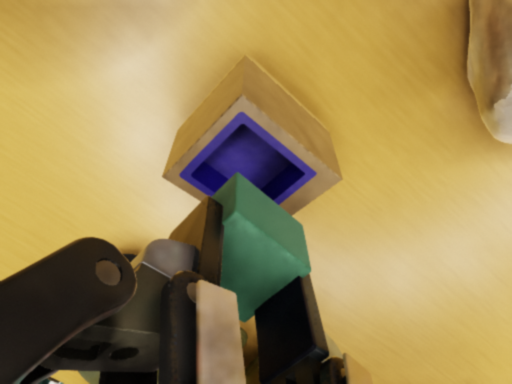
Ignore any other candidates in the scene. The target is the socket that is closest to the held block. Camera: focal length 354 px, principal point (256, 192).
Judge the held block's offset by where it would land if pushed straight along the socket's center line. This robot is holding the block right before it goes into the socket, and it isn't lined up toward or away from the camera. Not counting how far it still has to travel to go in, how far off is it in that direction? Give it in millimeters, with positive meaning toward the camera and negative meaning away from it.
-3.2 mm
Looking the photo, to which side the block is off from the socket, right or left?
Left
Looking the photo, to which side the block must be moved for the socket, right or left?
Right
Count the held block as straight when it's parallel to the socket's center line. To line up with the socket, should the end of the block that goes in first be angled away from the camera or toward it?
toward
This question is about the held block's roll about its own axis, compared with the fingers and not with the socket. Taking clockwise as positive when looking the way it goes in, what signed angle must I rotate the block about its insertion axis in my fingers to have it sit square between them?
-2°
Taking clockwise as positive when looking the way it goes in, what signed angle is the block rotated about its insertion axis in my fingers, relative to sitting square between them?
2°
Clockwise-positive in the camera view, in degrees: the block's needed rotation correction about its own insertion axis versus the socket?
-2°
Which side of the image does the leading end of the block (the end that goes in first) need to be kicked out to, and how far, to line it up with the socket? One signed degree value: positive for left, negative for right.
-3°
